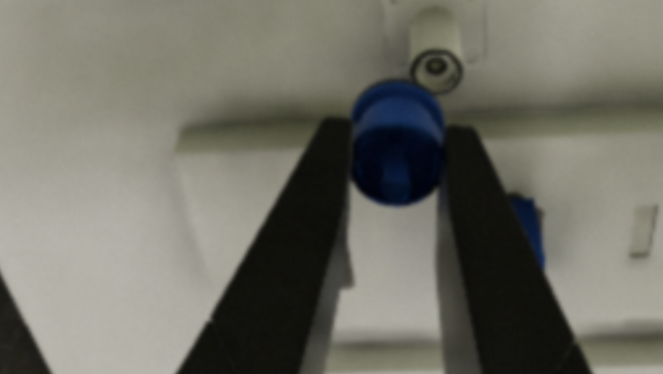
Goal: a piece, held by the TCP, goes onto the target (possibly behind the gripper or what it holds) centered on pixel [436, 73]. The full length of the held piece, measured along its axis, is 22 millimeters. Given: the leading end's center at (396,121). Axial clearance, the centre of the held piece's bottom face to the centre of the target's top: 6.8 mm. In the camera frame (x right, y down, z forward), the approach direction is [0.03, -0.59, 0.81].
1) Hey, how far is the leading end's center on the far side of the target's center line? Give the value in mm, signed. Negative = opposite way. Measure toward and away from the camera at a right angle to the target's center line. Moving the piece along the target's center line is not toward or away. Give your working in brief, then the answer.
Leading end at (396,121), target at (436,73)
Gap along the axis ≈ 6.8 mm
Pushed straight on, it lands at (397,97)
Its miss has a component of 23.5 px farther from the camera
Scale that way ≈ 5.26 px/mm
Offset = 23.5 / 5.26 = 4.5 mm
Answer: 4.5
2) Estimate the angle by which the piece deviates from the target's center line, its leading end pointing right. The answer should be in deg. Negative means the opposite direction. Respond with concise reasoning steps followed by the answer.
Leading end at (396,121)
20 mm back along its center line: (396,183)
If it were straight, that would be at (394,206)
The difference has a component of 2.7 px right
At about 7.46 px/mm, that's 2.7 / 7.46 = 0.4 mm
Its back end leans asin(0.4 / 20) = 1° that way, so its leading end points left
Answer: -1
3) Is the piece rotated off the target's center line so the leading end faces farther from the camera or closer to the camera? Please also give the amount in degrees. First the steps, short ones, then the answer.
If it were straight, the piece would be seen about 35° from end-on
It's seen about 25° from end-on
Its back end leans 35 - 25 = 10° closer to the camera, so its leading end points farther from the camera
Answer: 10° farther
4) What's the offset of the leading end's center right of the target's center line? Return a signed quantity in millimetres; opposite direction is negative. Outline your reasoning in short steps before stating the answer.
Leading end at (396,121), target at (436,73)
Gap along the axis ≈ 6.8 mm
Pushed straight on, it lands at (397,97)
Its miss has a component of 39.0 px left
Scale that way ≈ 6.22 px/mm
Offset = 39.0 / 6.22 = 6.3 mm
Answer: -6.3
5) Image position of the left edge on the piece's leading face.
(349,121)
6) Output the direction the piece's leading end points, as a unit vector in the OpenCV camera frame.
[0.01, -0.43, 0.90]
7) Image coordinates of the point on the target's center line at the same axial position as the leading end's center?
(437,96)
